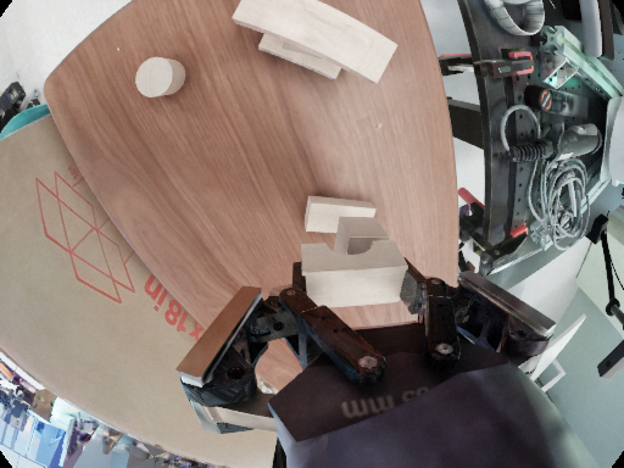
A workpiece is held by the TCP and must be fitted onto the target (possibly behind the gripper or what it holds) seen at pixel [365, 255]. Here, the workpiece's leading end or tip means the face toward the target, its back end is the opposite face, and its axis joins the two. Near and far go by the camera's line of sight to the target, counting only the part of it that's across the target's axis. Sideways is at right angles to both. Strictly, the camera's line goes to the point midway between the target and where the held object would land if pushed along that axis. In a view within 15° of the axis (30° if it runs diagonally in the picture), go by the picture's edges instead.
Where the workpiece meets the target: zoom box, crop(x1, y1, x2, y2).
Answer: crop(280, 190, 410, 320)
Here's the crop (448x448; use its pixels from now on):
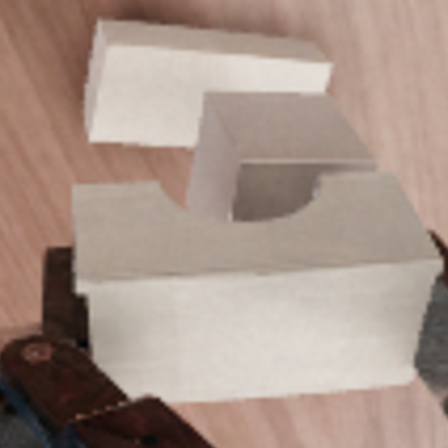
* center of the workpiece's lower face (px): (232,239)
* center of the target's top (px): (296,225)
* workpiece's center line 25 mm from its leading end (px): (256,325)
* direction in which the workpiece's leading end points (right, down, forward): [-0.06, -0.51, 0.86]
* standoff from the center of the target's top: 3.5 mm
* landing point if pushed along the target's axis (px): (228,229)
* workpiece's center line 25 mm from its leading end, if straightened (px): (269,327)
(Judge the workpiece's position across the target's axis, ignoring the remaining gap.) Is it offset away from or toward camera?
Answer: Toward
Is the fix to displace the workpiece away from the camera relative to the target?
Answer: Yes
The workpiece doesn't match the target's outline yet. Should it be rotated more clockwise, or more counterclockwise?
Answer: It should be rotated more clockwise.
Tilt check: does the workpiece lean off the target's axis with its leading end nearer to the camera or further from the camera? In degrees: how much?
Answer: further, 4°
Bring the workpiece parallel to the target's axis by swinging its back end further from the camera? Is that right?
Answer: yes
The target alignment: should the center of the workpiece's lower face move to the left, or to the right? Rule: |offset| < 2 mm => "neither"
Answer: right
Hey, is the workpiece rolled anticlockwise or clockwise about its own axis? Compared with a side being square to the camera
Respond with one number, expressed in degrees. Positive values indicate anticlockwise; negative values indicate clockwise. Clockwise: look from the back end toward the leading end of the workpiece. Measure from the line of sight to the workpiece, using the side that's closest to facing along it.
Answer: -17
